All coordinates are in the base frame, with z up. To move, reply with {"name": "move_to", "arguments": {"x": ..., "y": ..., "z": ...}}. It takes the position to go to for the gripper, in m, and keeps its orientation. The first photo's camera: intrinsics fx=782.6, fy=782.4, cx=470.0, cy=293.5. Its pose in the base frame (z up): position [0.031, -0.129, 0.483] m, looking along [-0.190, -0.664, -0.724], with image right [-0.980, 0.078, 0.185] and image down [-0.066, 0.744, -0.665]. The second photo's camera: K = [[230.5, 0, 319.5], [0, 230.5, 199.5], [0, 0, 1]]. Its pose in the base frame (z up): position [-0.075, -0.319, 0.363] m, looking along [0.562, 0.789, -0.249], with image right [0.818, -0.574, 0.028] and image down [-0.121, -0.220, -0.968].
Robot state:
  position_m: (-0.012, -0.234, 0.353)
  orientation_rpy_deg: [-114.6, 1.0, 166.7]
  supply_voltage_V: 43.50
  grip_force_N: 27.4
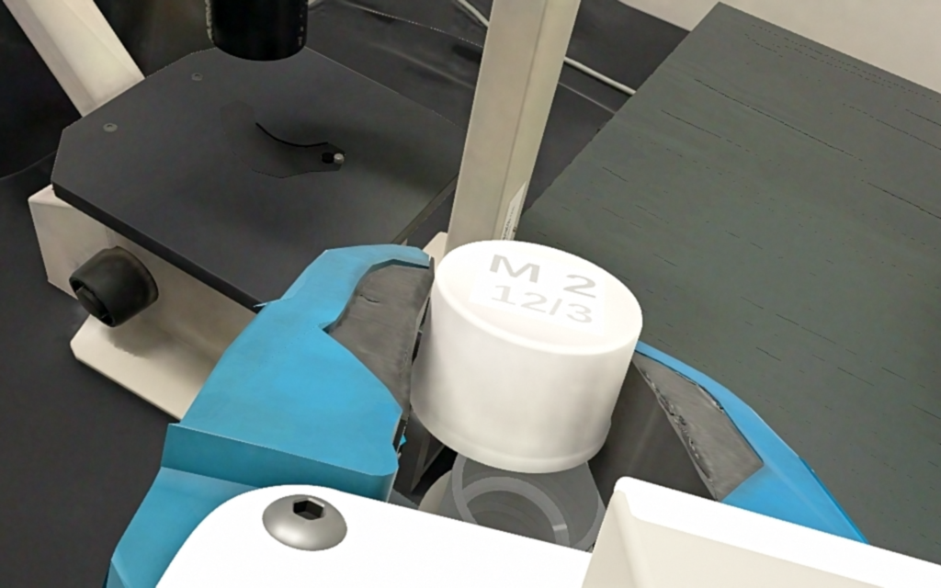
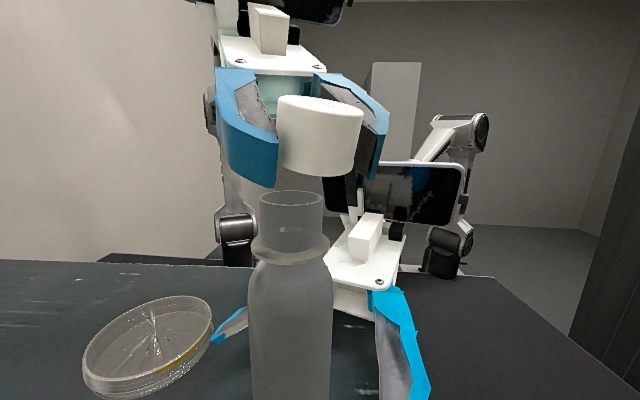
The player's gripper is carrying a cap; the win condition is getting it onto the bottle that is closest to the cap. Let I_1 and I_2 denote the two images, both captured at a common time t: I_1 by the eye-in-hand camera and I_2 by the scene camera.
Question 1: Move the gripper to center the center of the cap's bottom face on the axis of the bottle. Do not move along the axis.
{"name": "move_to", "arguments": {"x": -0.021, "y": -0.226, "z": 0.353}}
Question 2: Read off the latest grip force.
27.4 N
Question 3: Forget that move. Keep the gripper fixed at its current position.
{"name": "move_to", "arguments": {"x": -0.012, "y": -0.234, "z": 0.353}}
